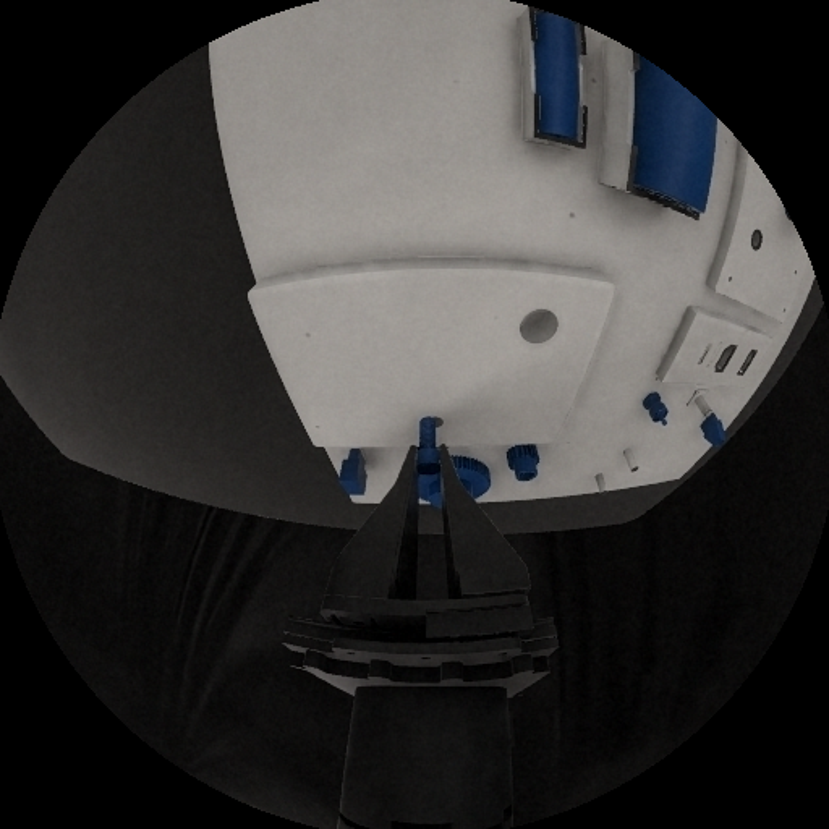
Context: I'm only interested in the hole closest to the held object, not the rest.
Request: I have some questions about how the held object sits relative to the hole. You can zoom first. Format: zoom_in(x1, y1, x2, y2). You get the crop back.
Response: zoom_in(360, 330, 530, 500)
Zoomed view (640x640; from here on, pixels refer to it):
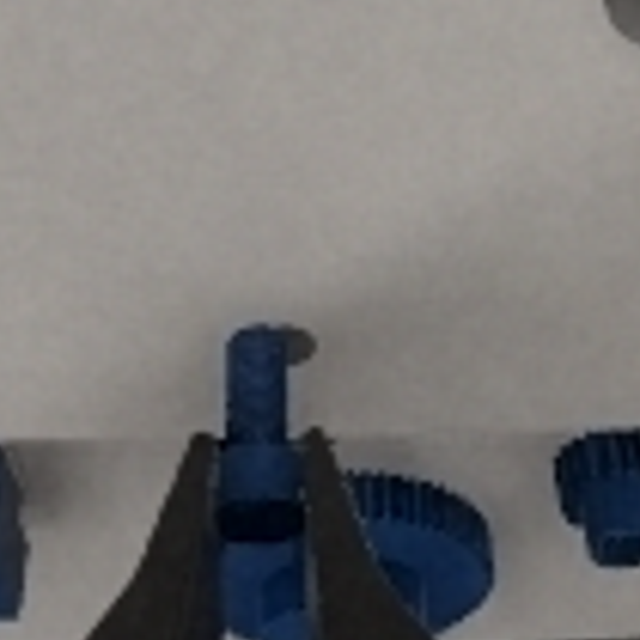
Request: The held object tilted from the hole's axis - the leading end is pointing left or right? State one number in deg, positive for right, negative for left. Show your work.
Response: Leading end at (257, 343)
20 mm back along its center line: (258, 465)
If it were straight, that would be at (257, 462)
The difference has a component of 0.4 px right
At about 7.77 px/mm, that's 0.4 / 7.77 = 0.1 mm
Its rear end leans asin(0.1 / 20) = 0° that way
Final answer: 0
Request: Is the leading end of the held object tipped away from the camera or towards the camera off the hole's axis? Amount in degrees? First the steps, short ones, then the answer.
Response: If it were straight, the held object would be seen about 50° from end-on
It's seen about 52° from end-on
Its rear end leans 52 - 50 = 2° away from the camera, so its leading end points towards the camera
Final answer: 2° towards
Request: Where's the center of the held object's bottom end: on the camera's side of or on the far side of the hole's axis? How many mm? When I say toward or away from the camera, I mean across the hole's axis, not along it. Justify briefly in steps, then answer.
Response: Leading end at (257, 343), hole at (284, 347)
Gap along the axis ≈ 0.6 mm
Pushed straight in, it lands at (257, 340)
Its miss has a component of 7.7 px towards the camera
Scale that way ≈ 4.58 px/mm
Offset = 7.7 / 4.58 = 1.7 mm
Final answer: 1.7 mm to the camera's side
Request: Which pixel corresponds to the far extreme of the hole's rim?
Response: (284, 367)
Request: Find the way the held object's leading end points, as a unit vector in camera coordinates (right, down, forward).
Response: [0.02, -0.77, 0.64]
